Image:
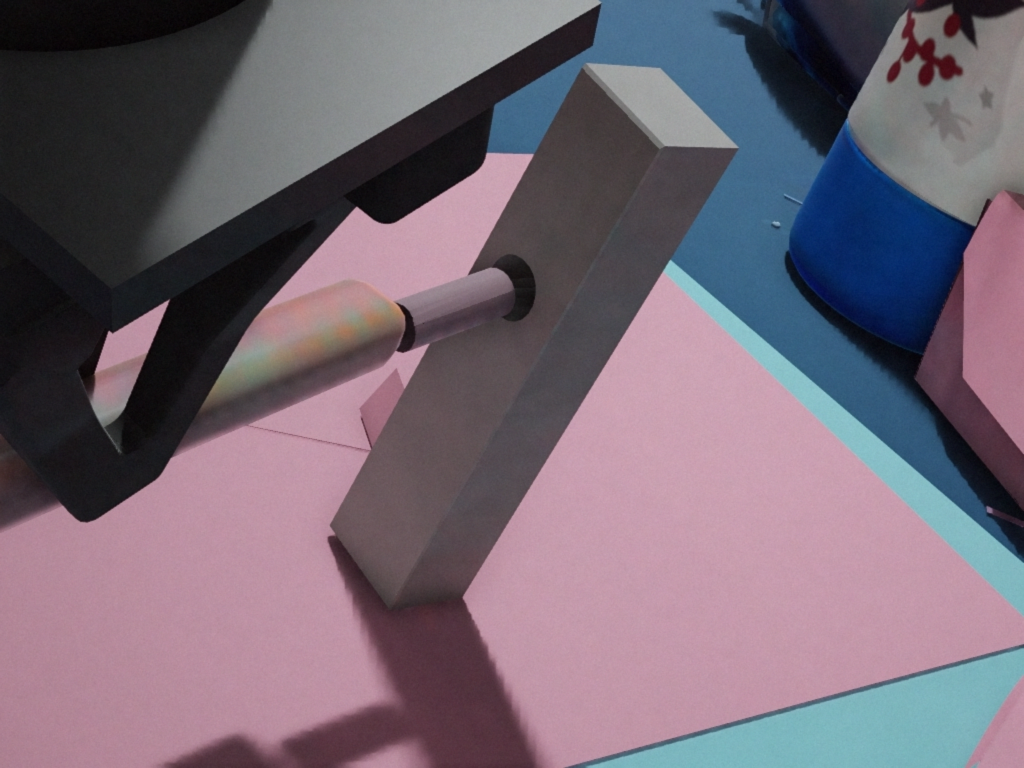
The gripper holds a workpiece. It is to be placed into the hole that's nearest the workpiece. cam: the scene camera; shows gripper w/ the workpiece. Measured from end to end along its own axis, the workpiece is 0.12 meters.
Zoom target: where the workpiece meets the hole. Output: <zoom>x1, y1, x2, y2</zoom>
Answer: <zoom>360, 200, 600, 440</zoom>
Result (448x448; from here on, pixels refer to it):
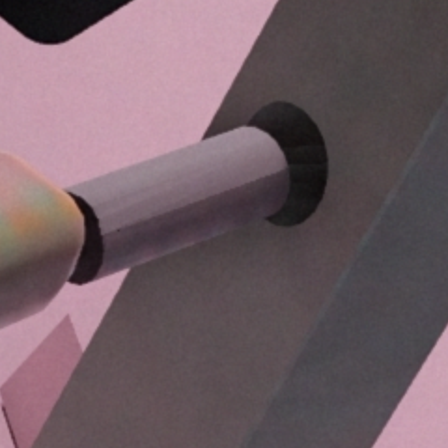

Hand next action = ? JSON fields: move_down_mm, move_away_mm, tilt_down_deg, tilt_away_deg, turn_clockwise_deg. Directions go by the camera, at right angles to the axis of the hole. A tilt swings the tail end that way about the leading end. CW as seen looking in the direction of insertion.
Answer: {"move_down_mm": -0.6, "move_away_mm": 0.3, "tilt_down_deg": -13, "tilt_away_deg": 6, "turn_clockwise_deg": 0}

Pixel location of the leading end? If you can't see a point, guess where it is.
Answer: (254, 171)

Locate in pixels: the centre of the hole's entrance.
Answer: (283, 164)

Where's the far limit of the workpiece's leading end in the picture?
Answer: (219, 174)

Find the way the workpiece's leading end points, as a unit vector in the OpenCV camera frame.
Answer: [0.61, -0.28, 0.74]

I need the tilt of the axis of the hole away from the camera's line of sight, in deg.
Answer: 46

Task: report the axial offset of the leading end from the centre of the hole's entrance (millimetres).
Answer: 4.0

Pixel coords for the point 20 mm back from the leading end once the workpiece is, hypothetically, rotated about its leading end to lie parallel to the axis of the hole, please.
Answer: (95, 178)

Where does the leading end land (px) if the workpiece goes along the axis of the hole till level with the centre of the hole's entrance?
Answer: (285, 170)
